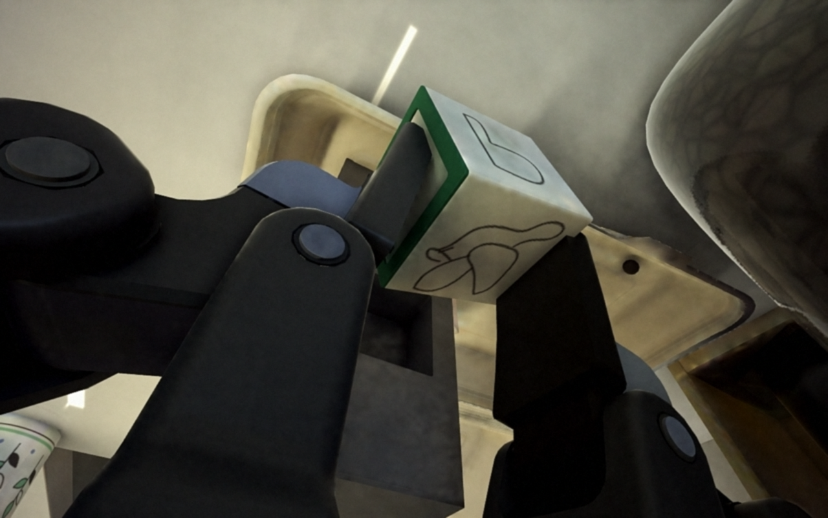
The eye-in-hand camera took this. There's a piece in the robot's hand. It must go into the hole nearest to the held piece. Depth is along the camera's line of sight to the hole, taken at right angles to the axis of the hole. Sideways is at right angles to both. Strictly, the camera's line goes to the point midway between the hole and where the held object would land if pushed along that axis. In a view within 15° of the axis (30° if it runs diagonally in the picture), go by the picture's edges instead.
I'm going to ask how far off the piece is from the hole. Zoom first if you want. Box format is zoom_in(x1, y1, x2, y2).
zoom_in(200, 40, 600, 440)
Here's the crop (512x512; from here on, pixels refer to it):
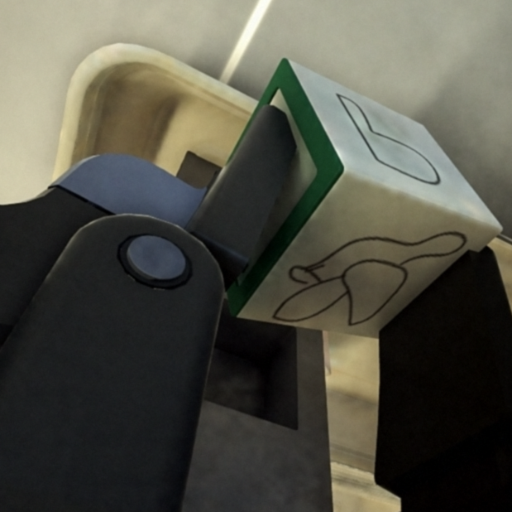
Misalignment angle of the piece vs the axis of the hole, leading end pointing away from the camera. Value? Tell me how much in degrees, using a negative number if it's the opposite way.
+2
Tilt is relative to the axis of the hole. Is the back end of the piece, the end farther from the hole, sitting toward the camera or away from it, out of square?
Toward the camera
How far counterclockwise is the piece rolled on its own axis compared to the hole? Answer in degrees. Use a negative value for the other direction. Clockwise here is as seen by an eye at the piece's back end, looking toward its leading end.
+18
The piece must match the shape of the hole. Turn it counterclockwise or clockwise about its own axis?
clockwise
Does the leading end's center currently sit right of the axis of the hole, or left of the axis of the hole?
right
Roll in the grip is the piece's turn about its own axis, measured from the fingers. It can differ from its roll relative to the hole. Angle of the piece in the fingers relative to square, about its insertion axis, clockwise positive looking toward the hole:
-26°
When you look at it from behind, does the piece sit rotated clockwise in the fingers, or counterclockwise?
counterclockwise
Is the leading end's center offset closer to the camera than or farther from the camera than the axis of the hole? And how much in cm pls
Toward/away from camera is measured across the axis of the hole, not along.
farther, 0.03 cm
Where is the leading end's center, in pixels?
(292, 268)
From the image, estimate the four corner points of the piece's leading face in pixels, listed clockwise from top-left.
(207, 197), (336, 234), (381, 341), (228, 317)
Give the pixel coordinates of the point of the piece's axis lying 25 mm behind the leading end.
(372, 163)
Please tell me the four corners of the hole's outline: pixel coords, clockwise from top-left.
(177, 279), (297, 327), (297, 431), (144, 379)
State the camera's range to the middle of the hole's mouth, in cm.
10.4 cm
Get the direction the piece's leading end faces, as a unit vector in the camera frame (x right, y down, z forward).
[-0.48, 0.64, 0.60]
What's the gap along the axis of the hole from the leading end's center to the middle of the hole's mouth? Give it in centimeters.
2.62 cm
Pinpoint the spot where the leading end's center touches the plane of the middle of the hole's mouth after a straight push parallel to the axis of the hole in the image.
(236, 350)
